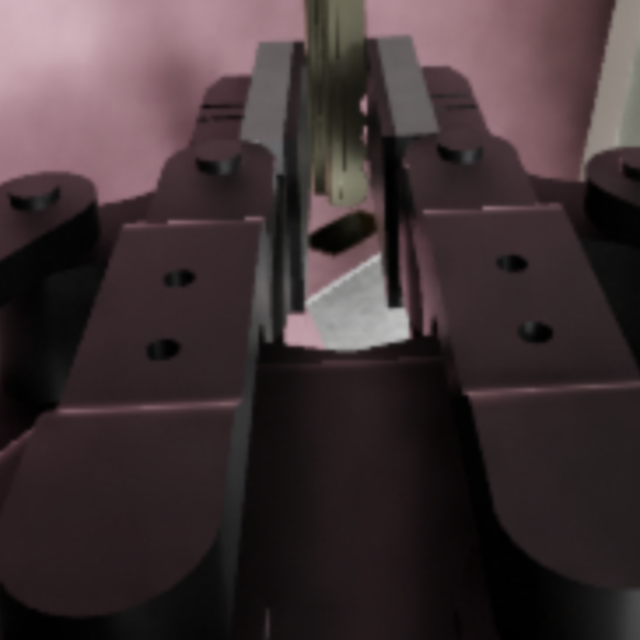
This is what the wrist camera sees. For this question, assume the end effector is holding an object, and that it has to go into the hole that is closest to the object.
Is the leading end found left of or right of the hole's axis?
right

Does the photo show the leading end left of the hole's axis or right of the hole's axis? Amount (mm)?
right, 1.1 mm

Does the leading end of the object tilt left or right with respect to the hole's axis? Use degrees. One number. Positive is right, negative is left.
-20

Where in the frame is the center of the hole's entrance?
(344, 232)

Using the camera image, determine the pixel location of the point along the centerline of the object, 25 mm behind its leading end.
(334, 44)

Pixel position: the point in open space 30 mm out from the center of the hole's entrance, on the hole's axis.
(268, 59)

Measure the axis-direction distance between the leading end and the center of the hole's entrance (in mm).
4.3 mm

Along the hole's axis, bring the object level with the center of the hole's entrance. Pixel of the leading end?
(348, 224)
